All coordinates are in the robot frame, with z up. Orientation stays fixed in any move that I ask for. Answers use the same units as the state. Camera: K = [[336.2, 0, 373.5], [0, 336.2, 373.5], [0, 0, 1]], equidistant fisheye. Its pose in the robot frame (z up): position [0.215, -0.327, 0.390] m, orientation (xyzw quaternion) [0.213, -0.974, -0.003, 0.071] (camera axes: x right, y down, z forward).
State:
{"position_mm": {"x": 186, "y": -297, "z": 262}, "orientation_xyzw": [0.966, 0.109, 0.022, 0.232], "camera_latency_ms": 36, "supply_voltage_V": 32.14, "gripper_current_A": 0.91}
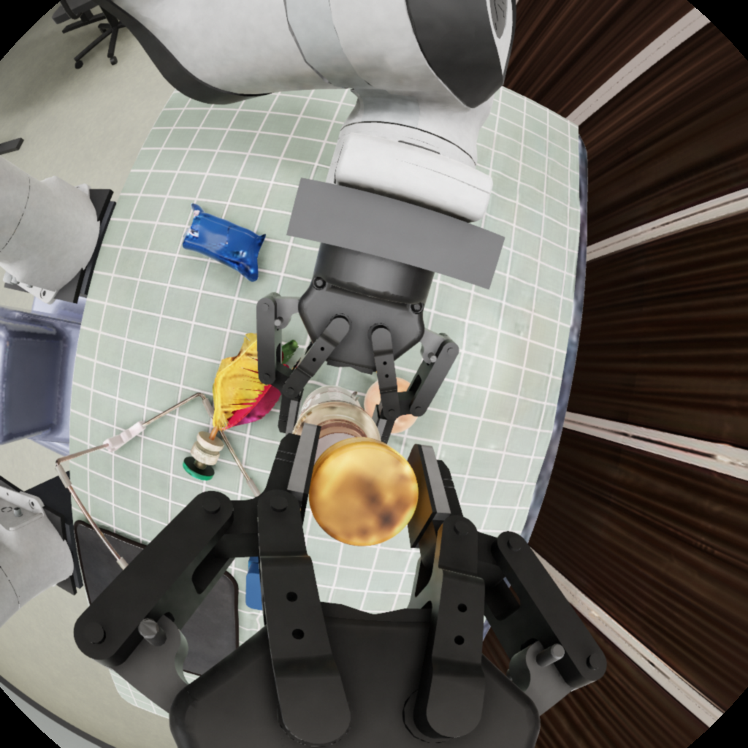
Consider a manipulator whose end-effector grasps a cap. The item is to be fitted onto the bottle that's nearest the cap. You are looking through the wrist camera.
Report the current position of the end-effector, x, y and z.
{"x": 186, "y": -297, "z": 262}
